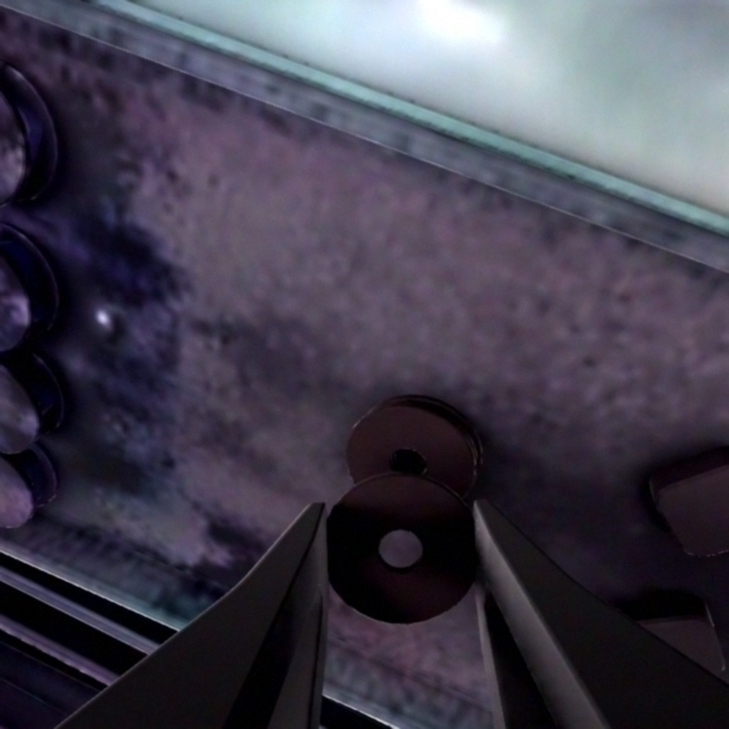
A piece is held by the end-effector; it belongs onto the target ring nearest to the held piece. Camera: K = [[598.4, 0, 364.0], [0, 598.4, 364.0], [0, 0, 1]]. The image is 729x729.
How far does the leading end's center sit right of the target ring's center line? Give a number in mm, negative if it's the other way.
+3.1

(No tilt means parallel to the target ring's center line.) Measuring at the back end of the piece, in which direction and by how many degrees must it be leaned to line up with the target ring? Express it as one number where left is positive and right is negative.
+7°

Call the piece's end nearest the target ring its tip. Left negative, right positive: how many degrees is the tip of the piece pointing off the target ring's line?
-7°

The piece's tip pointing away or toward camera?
away

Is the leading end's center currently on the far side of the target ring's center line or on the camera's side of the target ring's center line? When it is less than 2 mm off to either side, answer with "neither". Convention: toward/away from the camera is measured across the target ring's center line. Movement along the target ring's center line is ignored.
neither

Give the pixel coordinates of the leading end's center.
(400, 546)

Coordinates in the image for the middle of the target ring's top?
(408, 465)

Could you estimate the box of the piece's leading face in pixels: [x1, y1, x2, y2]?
[322, 470, 479, 619]

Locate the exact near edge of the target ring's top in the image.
(423, 410)

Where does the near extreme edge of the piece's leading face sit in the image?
(418, 472)

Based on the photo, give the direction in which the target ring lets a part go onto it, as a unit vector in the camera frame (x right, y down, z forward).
[0.24, -0.43, 0.87]

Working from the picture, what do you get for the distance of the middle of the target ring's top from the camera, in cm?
13.5 cm

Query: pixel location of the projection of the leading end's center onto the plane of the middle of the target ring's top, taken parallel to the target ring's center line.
(421, 470)
